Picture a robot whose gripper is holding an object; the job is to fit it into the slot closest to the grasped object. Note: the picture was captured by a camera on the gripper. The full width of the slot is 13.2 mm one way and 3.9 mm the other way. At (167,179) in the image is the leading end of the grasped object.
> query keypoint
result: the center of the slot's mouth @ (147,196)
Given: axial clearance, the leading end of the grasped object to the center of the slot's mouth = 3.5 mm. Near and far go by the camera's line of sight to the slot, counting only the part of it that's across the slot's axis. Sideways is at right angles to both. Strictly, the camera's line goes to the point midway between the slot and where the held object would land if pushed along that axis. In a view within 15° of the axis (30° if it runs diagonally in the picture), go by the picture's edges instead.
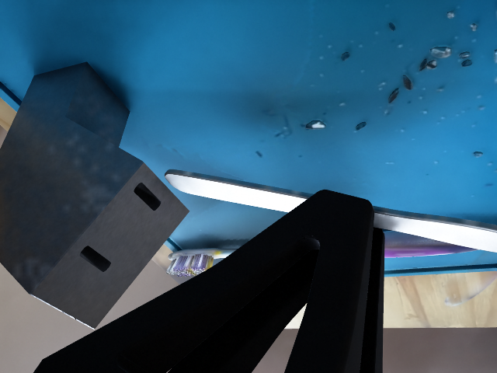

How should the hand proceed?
Swing the object's back end 13.9° toward the bottom of the picture, pivoting on its leading end. Turn it 3.5° anticlockwise, as seen from its back end. Shift the object 0.8 cm toward the bottom of the picture. Then push it straight in.
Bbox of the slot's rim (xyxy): [133, 182, 161, 210]
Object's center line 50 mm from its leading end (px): (301,203)
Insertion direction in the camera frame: [-0.70, -0.36, 0.62]
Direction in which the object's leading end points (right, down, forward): [-0.79, -0.14, 0.59]
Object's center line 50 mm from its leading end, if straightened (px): (284,246)
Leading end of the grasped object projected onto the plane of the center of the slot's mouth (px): (161,175)
